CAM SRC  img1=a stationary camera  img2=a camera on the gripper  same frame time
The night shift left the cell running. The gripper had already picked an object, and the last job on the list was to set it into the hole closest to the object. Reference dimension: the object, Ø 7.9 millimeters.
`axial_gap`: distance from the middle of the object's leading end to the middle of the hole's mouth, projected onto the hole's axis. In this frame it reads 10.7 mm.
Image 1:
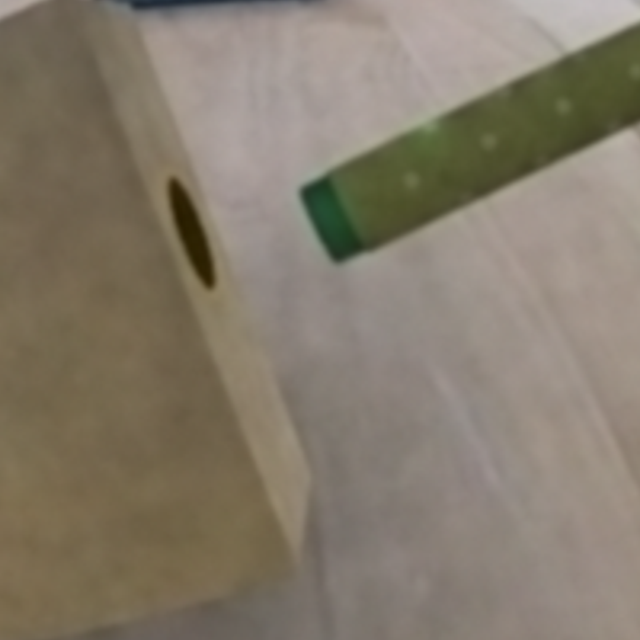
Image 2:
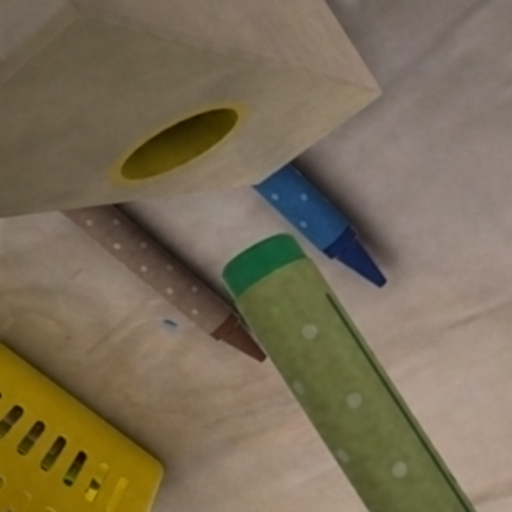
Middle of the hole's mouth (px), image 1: [192, 233]
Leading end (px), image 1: [316, 227]
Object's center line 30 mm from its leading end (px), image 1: [625, 78]
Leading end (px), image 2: [256, 254]
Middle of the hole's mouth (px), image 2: [181, 144]
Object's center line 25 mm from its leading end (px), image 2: [405, 484]
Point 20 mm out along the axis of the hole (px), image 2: [314, 340]
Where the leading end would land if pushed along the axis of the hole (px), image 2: [188, 154]
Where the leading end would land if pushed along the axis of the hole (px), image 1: [201, 267]

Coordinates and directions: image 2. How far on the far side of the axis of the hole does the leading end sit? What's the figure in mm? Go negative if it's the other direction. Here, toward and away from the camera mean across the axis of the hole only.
3.4

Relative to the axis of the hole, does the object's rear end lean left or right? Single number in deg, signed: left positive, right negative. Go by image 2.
1

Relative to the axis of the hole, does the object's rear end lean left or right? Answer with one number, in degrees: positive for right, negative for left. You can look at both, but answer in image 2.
-1

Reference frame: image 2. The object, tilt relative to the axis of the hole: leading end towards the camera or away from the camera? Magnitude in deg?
Away, 7°

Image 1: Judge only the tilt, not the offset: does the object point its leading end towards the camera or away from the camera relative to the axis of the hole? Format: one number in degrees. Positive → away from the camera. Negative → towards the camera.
-1
